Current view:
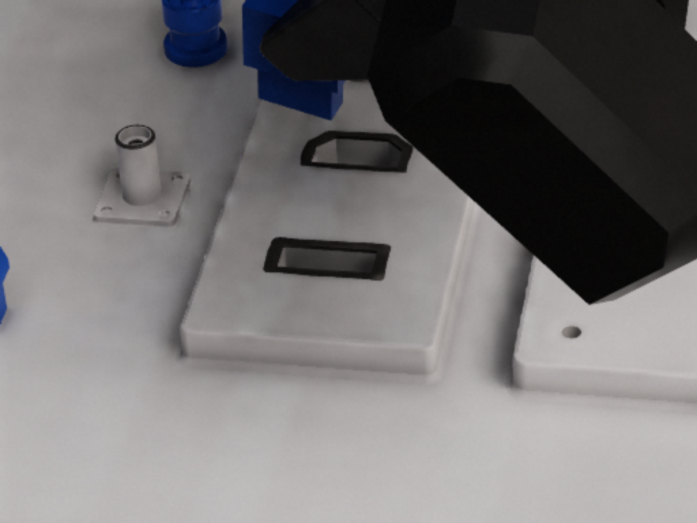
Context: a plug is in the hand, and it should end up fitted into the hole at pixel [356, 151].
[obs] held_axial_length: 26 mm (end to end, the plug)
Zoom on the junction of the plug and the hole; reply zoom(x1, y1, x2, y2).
zoom(120, 0, 450, 330)
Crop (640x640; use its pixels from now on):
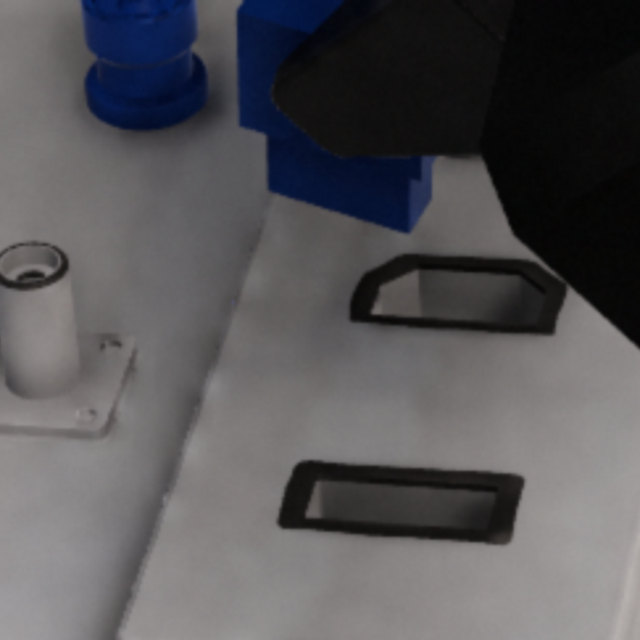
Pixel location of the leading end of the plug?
x=353, y=188
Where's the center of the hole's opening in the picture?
x=458, y=293
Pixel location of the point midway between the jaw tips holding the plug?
x=319, y=80
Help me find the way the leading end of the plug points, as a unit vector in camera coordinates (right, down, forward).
[-0.01, 0.69, 0.72]
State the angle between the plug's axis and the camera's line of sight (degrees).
47.4 deg
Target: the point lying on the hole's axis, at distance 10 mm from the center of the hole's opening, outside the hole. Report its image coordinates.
x=454, y=217
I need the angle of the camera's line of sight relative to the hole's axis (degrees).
54.4 deg
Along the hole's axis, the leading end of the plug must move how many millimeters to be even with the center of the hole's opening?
15.0 mm
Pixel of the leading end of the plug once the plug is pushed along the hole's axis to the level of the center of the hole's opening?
x=362, y=302
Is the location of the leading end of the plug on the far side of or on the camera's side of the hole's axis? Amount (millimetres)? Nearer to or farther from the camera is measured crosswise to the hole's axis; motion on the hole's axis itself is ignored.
camera's side, 0.5 mm
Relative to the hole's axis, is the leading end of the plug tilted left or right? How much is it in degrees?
left, 3.2 deg
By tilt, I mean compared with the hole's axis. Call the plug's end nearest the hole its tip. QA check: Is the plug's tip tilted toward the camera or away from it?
The tip is tilted 8.3° away from the camera.
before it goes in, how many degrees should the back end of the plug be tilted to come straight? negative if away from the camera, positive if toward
-8.3°
